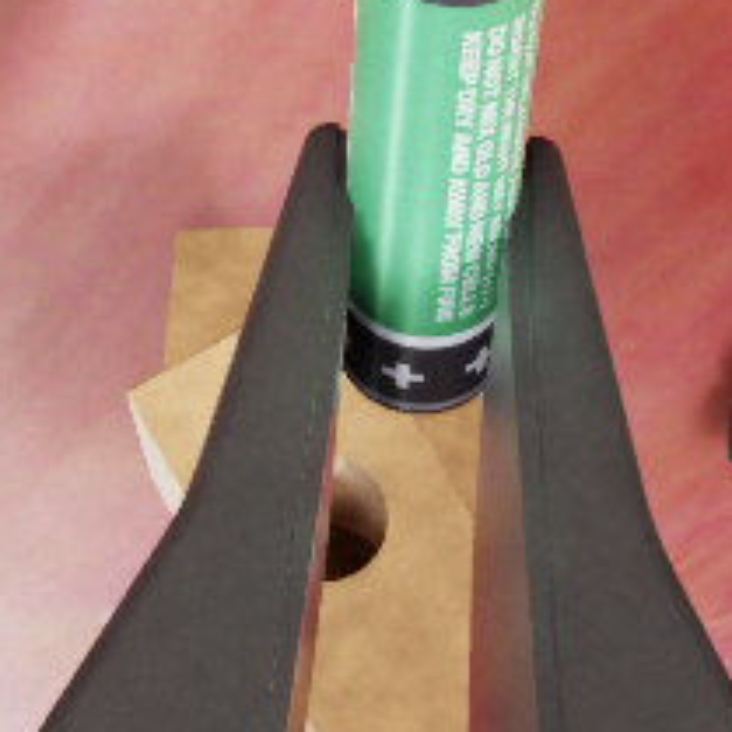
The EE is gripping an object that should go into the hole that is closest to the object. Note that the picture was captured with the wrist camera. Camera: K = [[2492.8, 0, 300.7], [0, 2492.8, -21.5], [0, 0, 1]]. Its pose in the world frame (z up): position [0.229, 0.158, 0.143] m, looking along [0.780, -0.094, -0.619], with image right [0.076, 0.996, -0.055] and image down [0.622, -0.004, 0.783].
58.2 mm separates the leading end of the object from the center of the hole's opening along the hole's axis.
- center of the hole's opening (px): [324, 517]

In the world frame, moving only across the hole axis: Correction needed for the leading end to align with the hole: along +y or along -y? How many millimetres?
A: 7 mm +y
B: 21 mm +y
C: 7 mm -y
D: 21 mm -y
C
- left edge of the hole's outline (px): [260, 517]
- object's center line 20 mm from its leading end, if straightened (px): [423, 262]
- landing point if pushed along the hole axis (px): [401, 562]

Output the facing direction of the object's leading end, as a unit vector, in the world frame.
[0.99, -0.09, 0.12]

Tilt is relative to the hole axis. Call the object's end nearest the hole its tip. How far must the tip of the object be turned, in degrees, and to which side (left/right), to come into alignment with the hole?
2.4 degrees, right
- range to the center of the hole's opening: 21.9 cm
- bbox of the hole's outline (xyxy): [260, 454, 388, 581]
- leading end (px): [416, 364]

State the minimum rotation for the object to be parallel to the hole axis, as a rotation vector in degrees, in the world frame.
[2, 20, 1]

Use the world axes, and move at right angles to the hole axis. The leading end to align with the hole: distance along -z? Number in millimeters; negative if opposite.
3

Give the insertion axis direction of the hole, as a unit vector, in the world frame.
[0.97, -0.07, -0.22]

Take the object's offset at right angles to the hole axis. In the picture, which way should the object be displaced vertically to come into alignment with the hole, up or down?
Up

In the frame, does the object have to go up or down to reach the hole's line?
It has to go up in the frame.

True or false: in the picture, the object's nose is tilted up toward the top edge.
False

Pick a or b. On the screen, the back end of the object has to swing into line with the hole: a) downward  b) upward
a
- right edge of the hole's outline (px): [388, 517]
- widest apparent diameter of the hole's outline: 128 px
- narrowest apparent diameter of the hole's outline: 126 px
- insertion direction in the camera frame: [0.02, 0.43, 0.90]
